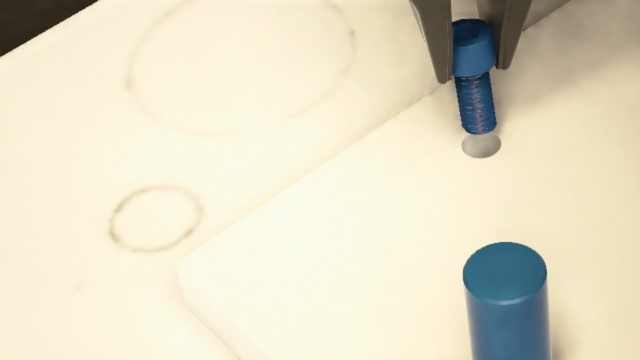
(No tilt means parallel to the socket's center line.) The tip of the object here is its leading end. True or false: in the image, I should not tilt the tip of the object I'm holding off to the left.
False

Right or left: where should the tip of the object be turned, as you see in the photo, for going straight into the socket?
left

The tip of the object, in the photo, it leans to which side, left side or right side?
right

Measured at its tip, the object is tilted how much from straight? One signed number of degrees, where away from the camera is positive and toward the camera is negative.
-10°
